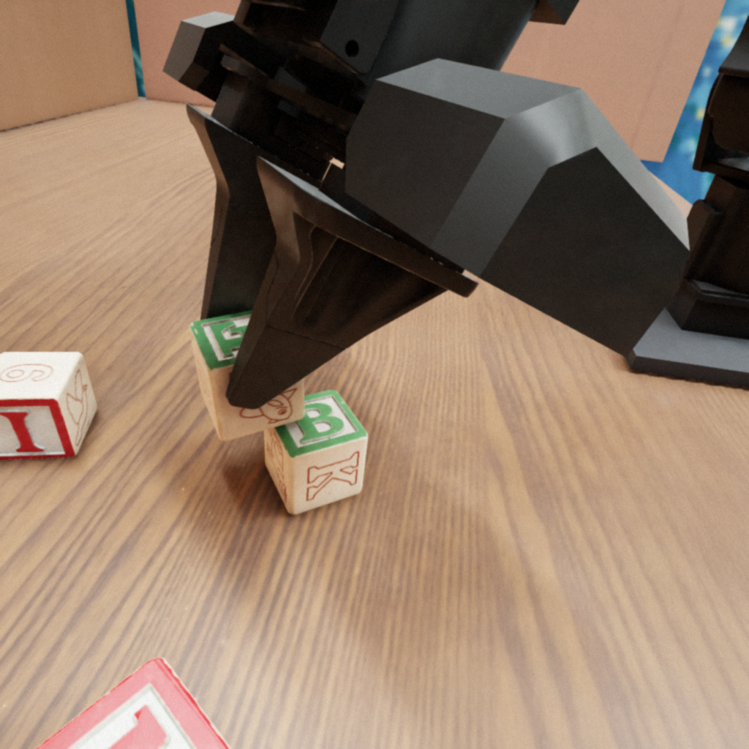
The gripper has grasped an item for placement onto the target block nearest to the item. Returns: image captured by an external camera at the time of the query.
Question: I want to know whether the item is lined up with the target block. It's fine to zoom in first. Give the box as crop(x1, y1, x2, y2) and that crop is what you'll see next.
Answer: crop(70, 260, 440, 630)
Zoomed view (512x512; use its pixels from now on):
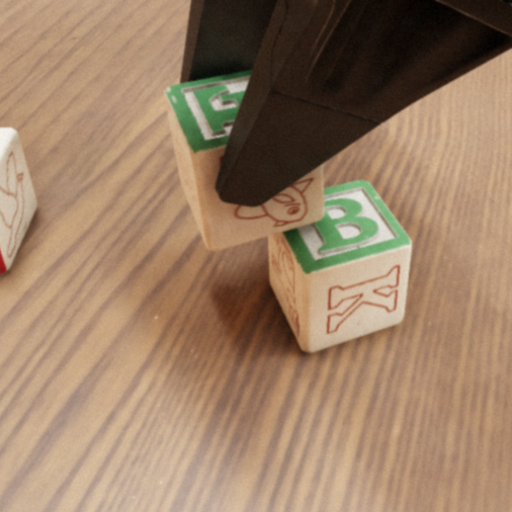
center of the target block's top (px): (338, 221)
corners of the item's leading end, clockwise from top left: (180, 182), (287, 155), (326, 220), (208, 254)
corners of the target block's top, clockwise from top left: (264, 200), (367, 176), (416, 243), (303, 275)
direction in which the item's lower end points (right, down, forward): [-0.05, 0.80, 0.60]
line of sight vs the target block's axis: 49.5°
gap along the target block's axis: 2.3 mm
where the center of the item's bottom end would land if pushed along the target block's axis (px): (251, 207)
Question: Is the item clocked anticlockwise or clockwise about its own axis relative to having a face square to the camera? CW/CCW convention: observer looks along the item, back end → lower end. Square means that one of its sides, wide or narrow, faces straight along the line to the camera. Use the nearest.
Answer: anticlockwise
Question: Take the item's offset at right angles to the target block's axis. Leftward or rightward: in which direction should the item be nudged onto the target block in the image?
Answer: Rightward
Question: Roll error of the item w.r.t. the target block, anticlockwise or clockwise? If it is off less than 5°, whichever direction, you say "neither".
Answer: neither
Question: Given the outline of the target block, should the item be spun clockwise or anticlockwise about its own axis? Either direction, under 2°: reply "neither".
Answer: neither
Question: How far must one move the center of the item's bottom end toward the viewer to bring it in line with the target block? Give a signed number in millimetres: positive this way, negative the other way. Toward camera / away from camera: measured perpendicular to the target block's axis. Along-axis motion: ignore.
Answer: 6.4
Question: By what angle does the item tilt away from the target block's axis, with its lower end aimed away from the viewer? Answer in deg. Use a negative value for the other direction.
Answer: 1.2
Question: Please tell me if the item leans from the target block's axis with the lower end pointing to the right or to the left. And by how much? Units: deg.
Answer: right, 2.5°
